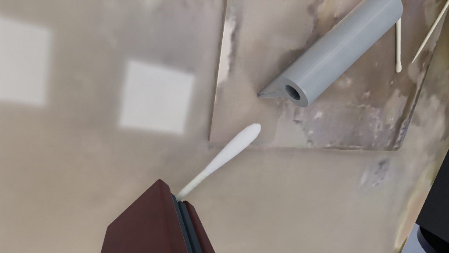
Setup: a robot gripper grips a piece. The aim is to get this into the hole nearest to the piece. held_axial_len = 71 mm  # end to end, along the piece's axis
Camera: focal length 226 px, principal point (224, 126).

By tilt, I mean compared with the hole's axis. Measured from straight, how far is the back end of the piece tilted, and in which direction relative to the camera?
2°, away from the camera
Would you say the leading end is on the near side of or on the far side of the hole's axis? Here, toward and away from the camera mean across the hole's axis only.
far side
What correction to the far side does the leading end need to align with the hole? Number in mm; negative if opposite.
-2
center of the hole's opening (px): (292, 92)
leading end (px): (259, 124)
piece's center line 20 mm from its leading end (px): (212, 167)
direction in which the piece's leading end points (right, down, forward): [0.75, -0.66, 0.04]
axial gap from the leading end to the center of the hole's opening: 14 mm
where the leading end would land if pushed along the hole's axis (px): (291, 95)
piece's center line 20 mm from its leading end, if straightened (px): (212, 168)
